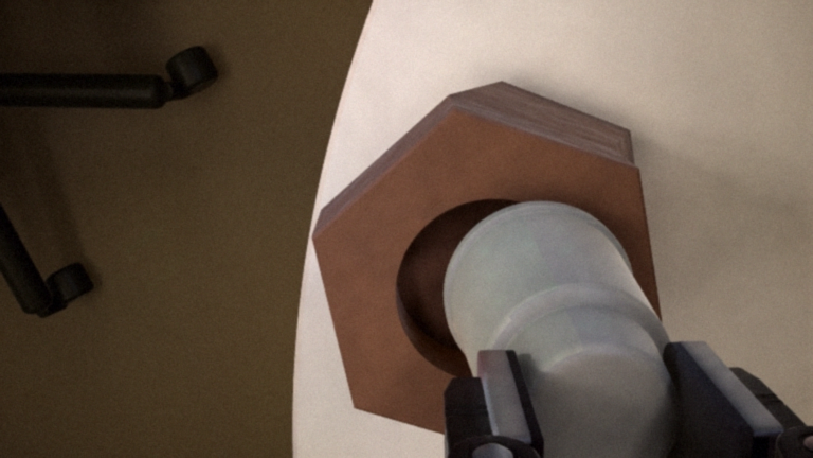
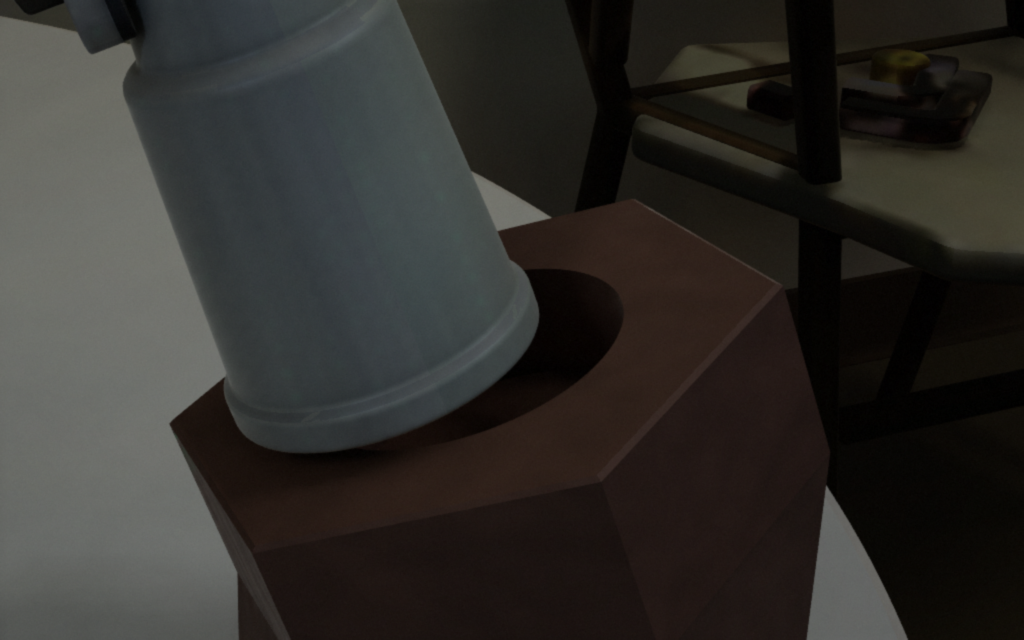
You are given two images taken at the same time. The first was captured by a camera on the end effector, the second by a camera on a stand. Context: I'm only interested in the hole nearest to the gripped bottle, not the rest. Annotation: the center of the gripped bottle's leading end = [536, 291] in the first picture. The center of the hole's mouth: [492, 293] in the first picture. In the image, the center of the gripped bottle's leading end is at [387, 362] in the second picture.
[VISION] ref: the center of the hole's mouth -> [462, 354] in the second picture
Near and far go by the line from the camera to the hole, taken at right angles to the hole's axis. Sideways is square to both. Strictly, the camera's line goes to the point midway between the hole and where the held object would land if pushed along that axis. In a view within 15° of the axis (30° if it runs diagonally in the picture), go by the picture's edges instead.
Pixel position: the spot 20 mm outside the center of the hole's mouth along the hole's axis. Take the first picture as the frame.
[500, 321]
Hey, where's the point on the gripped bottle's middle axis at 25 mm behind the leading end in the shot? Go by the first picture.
[554, 328]
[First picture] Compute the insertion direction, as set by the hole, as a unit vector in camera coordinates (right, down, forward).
[-0.01, -0.26, 0.97]
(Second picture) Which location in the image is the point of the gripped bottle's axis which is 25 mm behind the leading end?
[326, 210]
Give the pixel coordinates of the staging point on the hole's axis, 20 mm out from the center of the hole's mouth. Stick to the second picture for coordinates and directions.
[418, 234]
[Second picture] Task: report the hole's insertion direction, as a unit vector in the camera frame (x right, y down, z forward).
[0.30, 0.85, 0.43]
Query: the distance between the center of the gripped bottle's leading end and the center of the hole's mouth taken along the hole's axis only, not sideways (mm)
4
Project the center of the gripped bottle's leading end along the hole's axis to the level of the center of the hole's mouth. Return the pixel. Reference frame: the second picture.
[396, 384]
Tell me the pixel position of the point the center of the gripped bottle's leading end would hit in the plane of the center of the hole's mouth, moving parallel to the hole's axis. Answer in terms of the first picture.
[534, 286]
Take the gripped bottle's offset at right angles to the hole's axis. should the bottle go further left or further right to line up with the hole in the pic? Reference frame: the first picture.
further left
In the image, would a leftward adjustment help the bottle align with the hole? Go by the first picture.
Yes
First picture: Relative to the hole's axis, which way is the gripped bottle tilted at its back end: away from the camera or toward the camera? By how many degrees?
0.2° away
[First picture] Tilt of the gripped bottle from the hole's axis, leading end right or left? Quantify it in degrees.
0.4° left
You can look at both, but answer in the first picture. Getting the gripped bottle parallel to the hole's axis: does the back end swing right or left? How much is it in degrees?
0.4° left
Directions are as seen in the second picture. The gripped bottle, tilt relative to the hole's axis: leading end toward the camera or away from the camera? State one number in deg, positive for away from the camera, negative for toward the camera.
0.0
